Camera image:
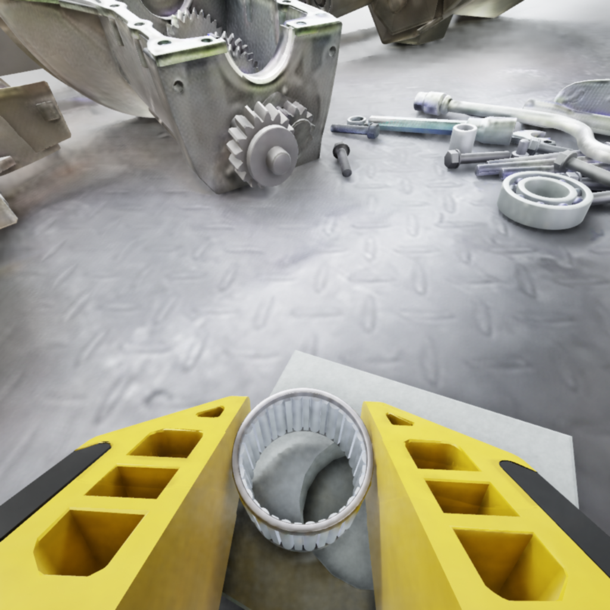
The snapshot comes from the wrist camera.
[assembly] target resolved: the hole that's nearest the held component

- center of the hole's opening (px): (367, 502)
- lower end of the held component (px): (302, 482)
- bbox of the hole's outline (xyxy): [300, 436, 437, 590]
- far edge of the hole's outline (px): (361, 436)
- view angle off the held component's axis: 17°
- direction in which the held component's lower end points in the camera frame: [0.00, 0.70, 0.72]
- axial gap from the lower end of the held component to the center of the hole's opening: 2.9 mm
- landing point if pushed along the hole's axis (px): (303, 485)

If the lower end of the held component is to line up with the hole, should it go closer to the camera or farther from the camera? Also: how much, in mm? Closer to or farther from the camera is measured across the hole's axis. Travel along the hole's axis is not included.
4.0 mm closer

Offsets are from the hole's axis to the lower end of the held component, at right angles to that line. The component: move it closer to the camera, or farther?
Closer

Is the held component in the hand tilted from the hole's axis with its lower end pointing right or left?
left

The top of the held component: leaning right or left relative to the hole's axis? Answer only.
right
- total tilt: 4°
